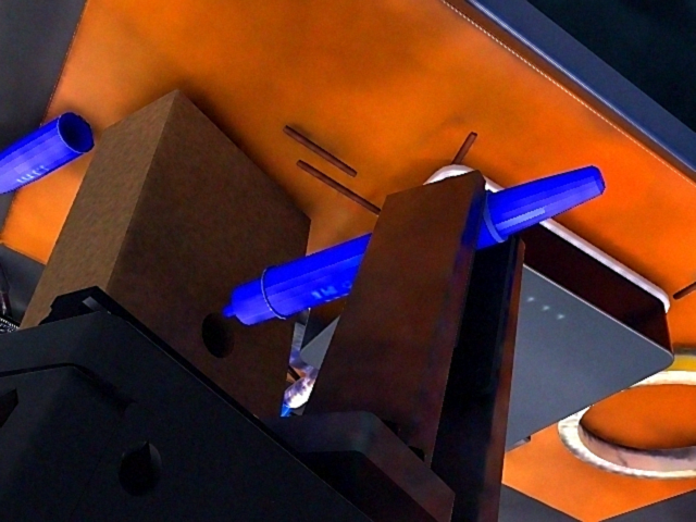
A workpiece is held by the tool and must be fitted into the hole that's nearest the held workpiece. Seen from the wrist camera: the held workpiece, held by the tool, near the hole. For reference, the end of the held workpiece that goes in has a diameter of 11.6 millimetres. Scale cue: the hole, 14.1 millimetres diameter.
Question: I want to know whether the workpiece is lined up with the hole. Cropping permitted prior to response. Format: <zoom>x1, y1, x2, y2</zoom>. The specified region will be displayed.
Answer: <zoom>170, 180, 370, 380</zoom>
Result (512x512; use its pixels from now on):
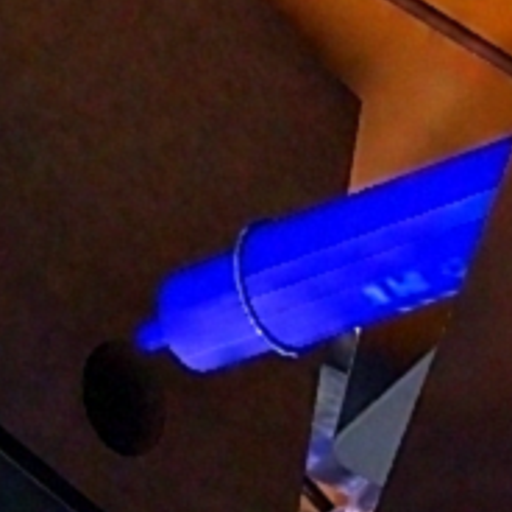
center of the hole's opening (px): x=125, y=397
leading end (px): x=139, y=340
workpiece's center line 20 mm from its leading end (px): x=277, y=291
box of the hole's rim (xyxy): [82, 339, 165, 456]
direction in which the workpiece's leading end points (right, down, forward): [-0.83, 0.30, 0.47]
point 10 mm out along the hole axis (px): x=189, y=378
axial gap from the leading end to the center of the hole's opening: 0.7 cm
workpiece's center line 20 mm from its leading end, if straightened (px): x=276, y=296
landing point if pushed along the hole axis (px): x=92, y=355

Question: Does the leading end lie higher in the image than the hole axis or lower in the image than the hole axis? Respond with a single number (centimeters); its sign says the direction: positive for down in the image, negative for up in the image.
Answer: -0.6

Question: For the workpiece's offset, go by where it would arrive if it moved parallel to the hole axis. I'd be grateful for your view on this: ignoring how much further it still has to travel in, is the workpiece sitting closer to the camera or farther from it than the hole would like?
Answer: closer

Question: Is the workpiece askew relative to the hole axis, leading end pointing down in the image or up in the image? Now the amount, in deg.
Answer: 1 degree down

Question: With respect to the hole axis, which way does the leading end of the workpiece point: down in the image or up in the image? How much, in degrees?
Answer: 1 degree down
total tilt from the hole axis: 2 degrees
